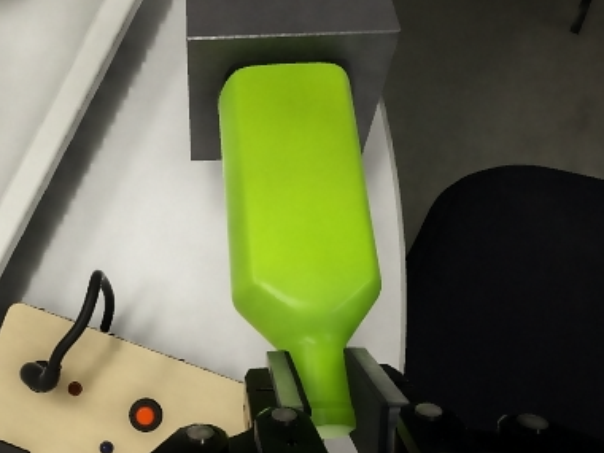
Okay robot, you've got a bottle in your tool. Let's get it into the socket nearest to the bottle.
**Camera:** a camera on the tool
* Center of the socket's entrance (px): (285, 99)
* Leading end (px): (282, 95)
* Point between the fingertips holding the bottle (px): (311, 382)
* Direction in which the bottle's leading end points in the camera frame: [-0.02, -0.92, 0.38]
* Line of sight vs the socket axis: 40 deg
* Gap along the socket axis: 4.1 mm
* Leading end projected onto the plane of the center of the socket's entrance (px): (281, 87)
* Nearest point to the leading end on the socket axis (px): (286, 106)
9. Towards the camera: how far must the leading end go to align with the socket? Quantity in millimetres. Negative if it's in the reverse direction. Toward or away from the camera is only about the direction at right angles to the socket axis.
-5.4
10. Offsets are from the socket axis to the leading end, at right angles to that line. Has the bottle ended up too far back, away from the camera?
No
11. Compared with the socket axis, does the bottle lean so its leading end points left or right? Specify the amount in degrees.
1 deg right
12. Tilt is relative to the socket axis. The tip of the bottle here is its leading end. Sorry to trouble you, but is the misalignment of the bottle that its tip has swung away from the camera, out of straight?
No
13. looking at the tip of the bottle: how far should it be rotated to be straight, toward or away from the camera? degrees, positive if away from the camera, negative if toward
+8°
